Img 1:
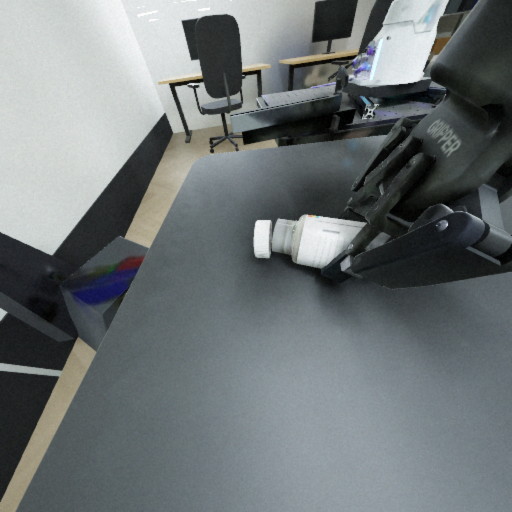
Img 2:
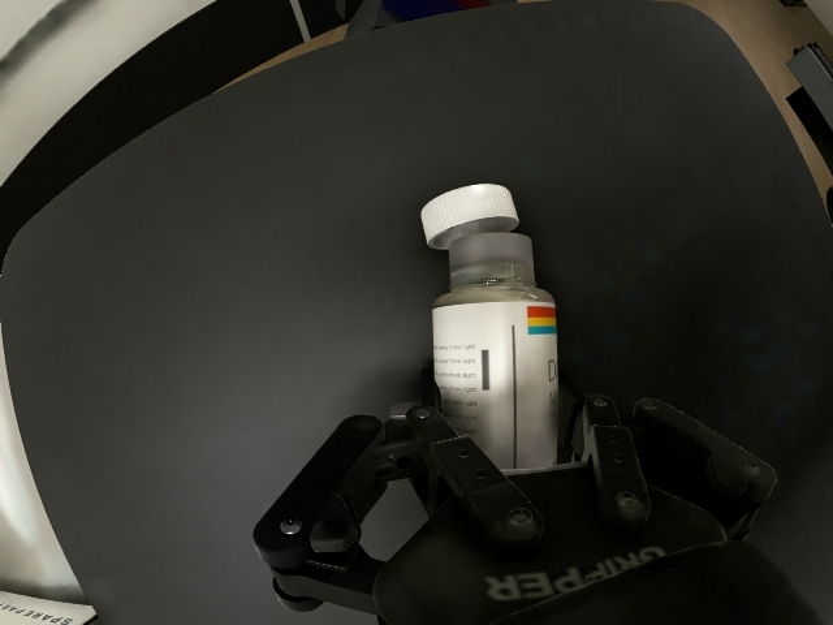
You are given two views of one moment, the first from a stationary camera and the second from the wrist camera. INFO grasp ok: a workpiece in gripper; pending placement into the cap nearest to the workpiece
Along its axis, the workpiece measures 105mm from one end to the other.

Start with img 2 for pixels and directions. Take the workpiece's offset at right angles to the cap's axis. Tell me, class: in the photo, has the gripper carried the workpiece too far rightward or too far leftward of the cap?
It has carried it too far rightward.
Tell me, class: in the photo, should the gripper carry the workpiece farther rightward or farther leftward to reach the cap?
It should carry it farther leftward.
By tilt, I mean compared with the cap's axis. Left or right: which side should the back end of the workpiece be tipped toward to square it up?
Right
